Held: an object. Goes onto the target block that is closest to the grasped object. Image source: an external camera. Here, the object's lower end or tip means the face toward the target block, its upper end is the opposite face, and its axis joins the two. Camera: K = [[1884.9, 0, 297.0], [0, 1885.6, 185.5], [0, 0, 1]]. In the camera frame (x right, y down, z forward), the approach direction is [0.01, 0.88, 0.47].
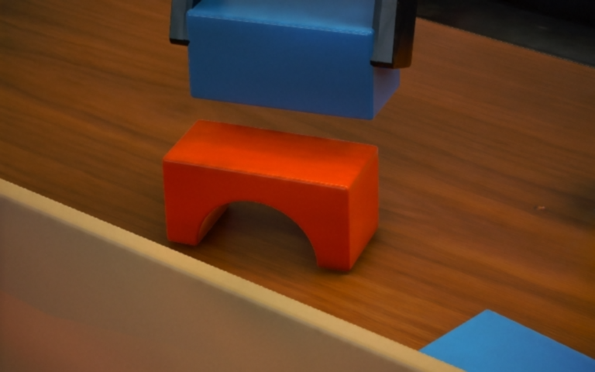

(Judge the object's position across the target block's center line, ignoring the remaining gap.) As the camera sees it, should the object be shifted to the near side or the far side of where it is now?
the near side

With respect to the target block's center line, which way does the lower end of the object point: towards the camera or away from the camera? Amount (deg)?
2.0 degrees towards

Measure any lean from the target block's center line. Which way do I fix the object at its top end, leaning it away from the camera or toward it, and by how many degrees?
Toward the camera, 2.0°

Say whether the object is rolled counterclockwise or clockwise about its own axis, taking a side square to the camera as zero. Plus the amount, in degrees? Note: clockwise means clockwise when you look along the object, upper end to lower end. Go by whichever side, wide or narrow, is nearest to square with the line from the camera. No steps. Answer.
21.4 degrees clockwise

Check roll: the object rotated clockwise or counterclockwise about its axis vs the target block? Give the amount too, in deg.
0.9 degrees clockwise

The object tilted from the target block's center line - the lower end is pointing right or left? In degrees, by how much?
0.8 degrees right
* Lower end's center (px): (295, 92)
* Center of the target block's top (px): (270, 151)
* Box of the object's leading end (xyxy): [188, 65, 401, 122]
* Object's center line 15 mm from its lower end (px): (293, 47)
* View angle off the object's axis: 66.5 degrees
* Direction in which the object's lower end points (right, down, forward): [0.03, 0.90, 0.44]
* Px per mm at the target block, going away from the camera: 1.5
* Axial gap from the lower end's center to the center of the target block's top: 1.03 cm
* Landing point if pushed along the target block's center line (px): (295, 122)
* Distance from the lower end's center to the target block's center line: 2.08 cm
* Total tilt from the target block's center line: 2.1 degrees
